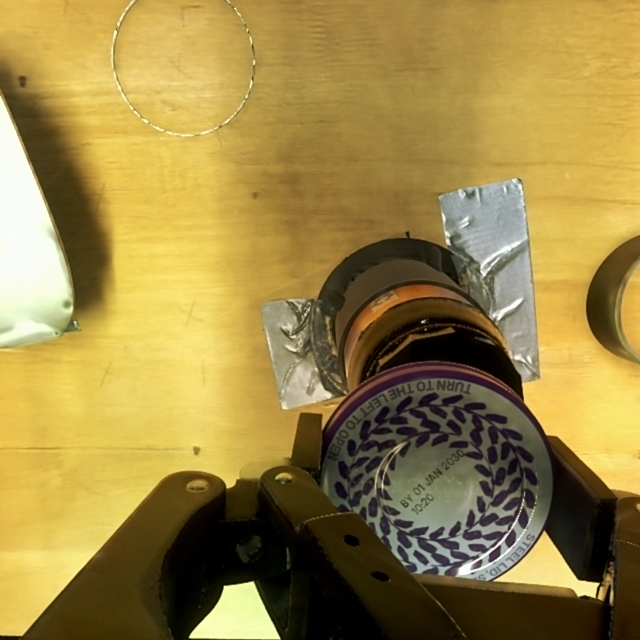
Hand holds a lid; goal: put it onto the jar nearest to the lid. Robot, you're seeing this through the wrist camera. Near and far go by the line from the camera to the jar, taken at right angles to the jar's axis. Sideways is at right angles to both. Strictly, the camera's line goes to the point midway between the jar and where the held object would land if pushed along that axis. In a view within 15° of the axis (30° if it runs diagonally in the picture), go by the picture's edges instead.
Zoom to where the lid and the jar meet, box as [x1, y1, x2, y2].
[260, 230, 640, 610]
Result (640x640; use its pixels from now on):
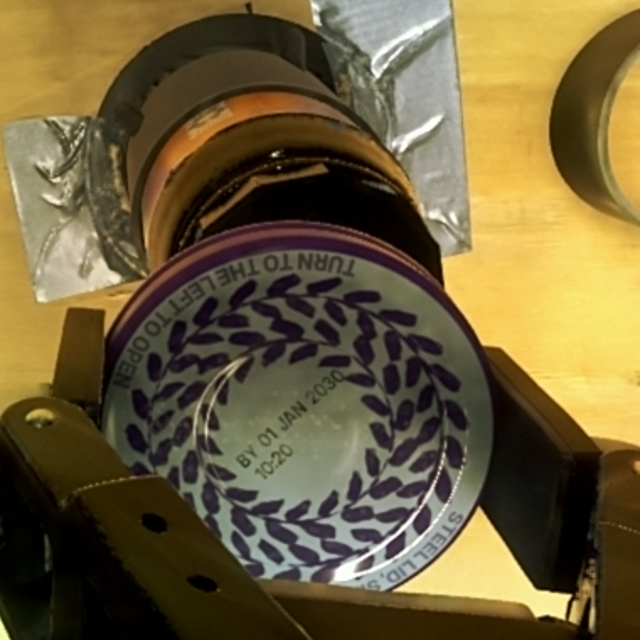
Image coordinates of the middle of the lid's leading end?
x=285, y=410
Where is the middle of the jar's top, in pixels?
x=312, y=302
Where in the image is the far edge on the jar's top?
x=360, y=413
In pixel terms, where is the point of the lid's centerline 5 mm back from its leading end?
x=290, y=424
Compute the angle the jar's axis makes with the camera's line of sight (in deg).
26
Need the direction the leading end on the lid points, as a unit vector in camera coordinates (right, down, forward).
[0.03, -0.18, 0.98]
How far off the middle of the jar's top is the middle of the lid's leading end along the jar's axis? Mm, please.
49 mm
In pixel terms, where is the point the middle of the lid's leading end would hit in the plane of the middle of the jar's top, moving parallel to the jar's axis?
x=245, y=297
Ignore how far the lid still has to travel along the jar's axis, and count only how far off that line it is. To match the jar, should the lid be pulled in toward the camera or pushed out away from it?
Pushed out
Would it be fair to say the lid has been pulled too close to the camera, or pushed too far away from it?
pulled
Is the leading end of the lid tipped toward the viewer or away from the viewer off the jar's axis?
Away
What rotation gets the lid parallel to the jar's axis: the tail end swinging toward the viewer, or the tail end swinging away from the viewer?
Away
